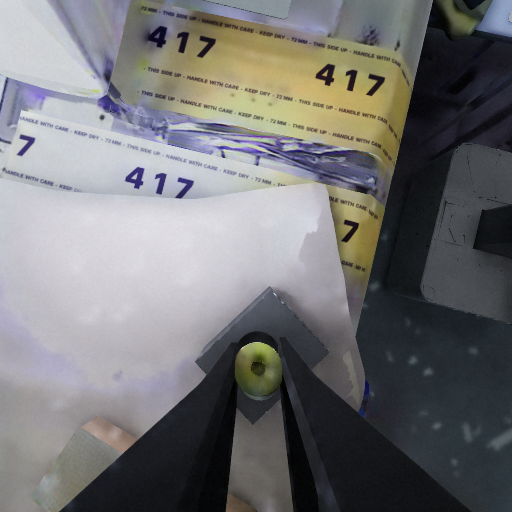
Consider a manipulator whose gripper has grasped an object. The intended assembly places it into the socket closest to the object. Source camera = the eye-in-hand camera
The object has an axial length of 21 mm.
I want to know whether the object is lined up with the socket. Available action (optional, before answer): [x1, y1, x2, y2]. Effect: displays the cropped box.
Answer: [180, 310, 320, 450]
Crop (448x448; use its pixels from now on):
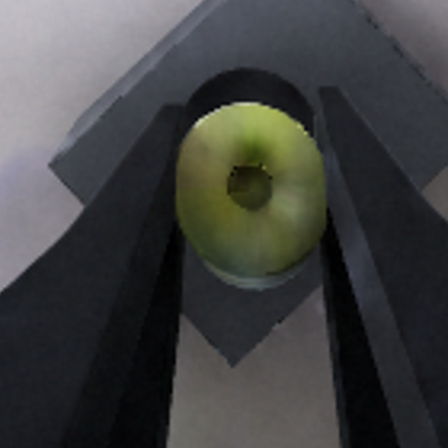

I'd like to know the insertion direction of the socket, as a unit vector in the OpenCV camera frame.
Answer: [0.01, 0.02, 1.00]

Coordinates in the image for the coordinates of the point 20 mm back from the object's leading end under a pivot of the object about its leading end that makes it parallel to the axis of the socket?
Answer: [251, 290]

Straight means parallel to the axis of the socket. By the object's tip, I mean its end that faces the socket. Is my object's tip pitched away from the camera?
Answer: Yes.

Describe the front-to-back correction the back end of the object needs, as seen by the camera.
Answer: Leaning away from the camera

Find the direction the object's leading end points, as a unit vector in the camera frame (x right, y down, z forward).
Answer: [0.02, 0.59, 0.81]

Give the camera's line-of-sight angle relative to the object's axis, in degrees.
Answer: 9 degrees

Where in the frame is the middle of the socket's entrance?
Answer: [249, 142]

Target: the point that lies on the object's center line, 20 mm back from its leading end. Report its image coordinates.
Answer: [250, 180]

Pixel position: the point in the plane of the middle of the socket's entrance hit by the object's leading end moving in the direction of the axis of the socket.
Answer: [251, 140]

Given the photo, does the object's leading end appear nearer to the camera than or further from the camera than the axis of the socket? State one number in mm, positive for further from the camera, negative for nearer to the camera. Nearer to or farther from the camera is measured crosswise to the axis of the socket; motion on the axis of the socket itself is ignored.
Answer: -0.2

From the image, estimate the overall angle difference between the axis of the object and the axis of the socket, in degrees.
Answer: 34 degrees
